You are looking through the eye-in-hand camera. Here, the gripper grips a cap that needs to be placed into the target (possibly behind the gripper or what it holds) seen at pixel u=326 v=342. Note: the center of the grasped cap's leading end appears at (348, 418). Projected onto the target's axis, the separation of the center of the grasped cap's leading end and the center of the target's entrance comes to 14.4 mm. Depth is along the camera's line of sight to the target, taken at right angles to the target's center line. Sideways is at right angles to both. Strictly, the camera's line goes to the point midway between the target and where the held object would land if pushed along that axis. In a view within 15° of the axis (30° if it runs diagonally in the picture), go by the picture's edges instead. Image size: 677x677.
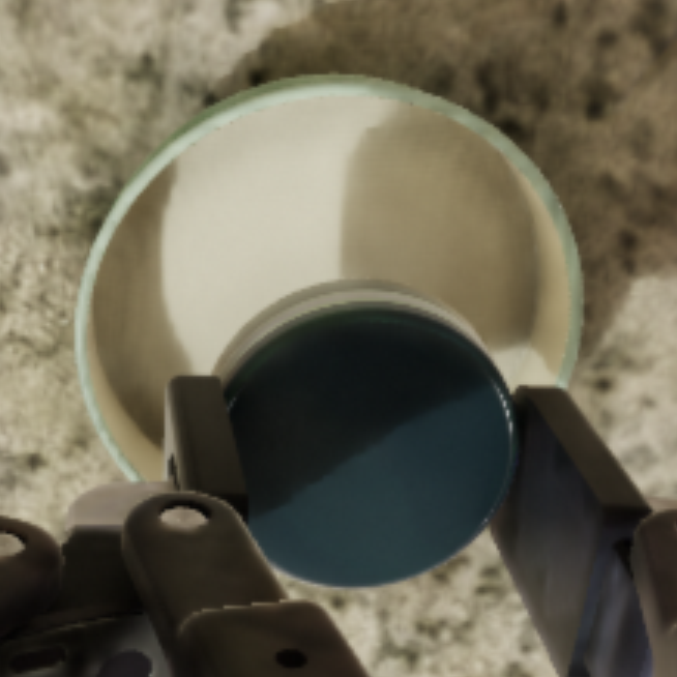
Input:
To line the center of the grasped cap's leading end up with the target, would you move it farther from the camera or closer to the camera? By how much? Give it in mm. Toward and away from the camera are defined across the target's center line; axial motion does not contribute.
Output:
closer, 5.5 mm
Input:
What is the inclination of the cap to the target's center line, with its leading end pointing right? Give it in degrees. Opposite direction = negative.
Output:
1
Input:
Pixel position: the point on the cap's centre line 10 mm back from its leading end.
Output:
(358, 449)
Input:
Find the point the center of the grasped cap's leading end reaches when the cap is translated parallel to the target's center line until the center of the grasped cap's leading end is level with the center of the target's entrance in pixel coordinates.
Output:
(334, 376)
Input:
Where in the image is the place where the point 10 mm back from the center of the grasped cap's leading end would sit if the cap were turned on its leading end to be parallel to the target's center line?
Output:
(359, 450)
